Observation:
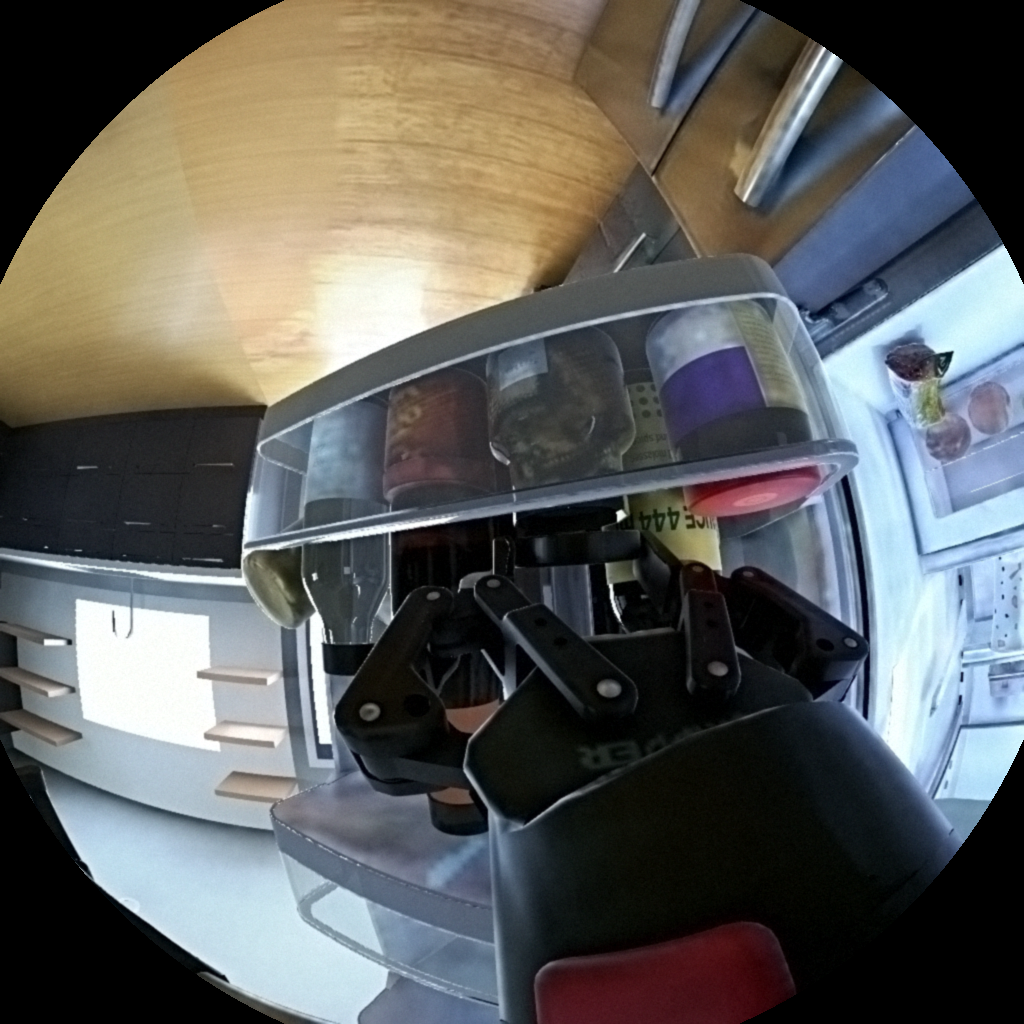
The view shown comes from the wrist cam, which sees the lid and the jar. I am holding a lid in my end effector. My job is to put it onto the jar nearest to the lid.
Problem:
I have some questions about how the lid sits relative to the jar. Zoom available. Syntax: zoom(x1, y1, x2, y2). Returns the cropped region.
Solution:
zoom(470, 410, 700, 640)
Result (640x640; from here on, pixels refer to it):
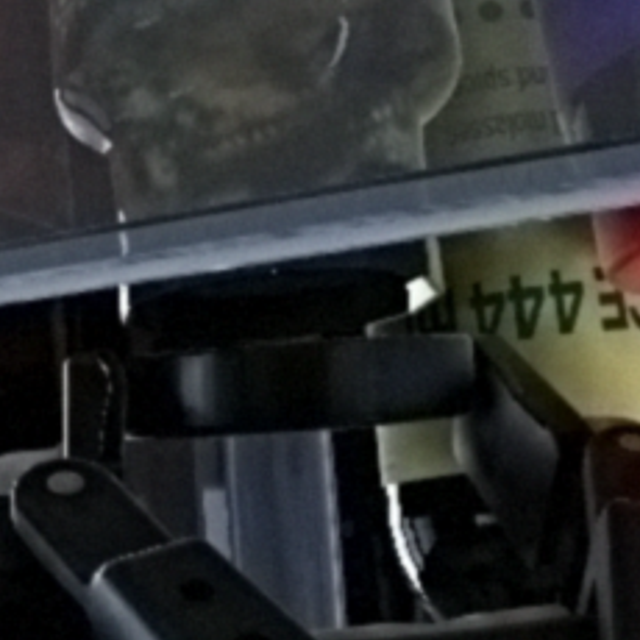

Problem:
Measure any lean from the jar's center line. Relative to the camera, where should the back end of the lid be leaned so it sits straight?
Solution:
Toward the camera

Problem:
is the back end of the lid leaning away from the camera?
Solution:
yes
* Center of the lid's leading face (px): (285, 350)
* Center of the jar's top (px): (282, 311)
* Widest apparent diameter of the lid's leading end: 372 px
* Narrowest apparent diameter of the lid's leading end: 16 px
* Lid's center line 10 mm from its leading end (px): (289, 414)
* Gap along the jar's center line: 7 mm
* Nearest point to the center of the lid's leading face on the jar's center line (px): (286, 353)
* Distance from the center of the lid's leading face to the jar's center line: 2 mm
